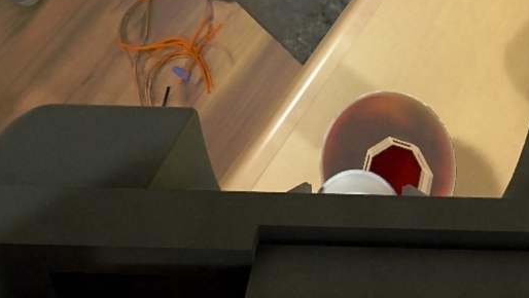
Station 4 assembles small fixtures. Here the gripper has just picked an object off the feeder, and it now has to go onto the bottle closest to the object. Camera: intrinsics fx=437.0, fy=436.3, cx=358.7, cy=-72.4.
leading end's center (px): [356, 221]
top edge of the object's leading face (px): [356, 168]
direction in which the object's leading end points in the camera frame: [0.00, 0.25, 0.97]
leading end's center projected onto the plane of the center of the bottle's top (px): [356, 217]
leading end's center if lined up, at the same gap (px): [398, 181]

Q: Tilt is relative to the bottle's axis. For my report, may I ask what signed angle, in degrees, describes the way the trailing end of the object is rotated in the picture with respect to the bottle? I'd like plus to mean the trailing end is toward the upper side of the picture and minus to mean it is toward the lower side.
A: -8°

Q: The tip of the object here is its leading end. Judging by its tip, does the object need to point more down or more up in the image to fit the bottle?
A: down

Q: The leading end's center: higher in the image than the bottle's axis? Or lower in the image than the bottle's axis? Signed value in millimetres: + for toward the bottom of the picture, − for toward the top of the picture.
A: 11.6

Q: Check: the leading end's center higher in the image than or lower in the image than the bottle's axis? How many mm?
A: lower, 11.6 mm
